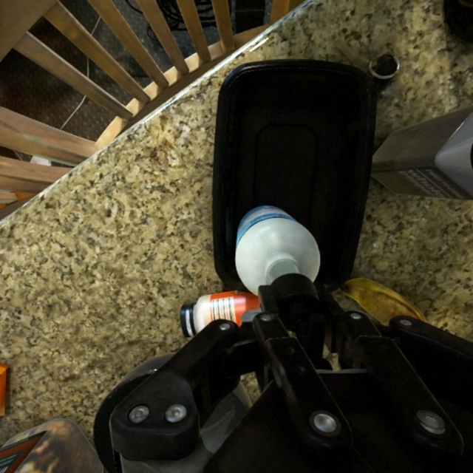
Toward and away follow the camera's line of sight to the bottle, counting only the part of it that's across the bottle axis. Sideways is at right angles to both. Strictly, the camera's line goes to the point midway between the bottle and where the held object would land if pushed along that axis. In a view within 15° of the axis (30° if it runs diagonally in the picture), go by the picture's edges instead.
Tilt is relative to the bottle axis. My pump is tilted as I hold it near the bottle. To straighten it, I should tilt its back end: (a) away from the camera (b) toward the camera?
b
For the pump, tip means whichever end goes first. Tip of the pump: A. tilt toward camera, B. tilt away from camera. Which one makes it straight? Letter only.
B
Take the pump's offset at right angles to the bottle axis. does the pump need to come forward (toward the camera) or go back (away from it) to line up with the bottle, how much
forward, 3.9 mm
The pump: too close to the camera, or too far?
Too far
